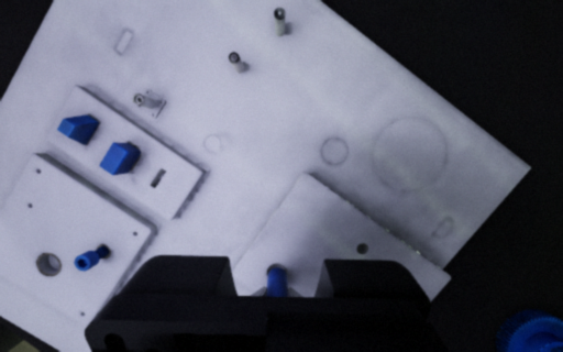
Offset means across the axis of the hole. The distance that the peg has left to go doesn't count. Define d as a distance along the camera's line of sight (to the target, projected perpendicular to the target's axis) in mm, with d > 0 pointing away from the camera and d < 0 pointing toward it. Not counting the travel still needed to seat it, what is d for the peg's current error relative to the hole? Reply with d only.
1.6

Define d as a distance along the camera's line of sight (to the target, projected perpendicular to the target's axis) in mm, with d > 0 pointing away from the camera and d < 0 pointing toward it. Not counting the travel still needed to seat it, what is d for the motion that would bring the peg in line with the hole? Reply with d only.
-1.6
